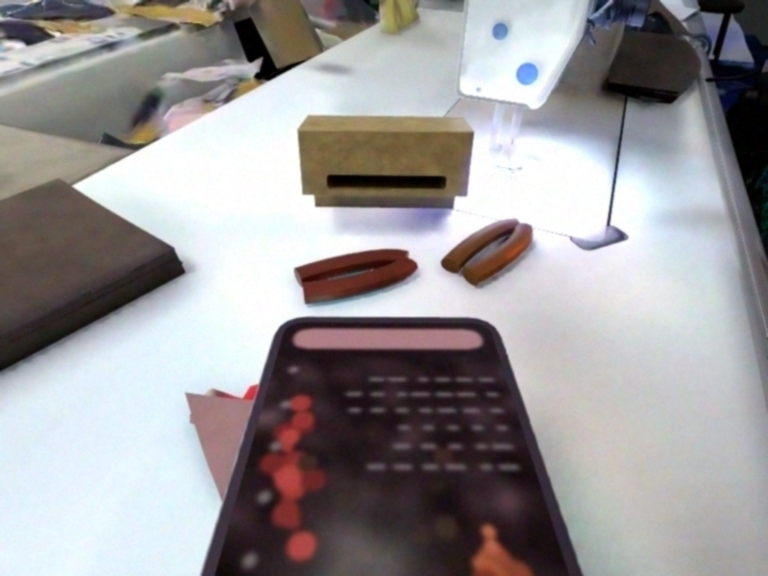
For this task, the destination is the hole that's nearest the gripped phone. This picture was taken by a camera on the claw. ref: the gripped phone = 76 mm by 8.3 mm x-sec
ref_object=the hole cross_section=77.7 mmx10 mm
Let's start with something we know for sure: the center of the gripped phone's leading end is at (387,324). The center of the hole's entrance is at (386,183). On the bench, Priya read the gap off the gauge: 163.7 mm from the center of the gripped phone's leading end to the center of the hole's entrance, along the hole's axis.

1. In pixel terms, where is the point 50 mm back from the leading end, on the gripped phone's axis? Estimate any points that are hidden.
(389,436)
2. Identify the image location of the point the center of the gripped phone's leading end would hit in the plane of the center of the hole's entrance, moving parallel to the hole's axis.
(386,182)
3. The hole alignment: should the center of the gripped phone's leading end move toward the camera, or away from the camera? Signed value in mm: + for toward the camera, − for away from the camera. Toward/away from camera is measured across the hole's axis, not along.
0
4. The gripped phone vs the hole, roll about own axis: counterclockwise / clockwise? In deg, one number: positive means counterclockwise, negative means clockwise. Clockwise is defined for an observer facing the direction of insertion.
0
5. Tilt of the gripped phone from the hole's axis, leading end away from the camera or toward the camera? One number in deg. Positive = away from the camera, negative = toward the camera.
-2
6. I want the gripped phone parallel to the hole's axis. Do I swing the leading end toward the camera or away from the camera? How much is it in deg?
Away, 2°
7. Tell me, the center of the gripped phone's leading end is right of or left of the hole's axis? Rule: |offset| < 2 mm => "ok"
ok
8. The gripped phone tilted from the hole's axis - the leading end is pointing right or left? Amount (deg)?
0°
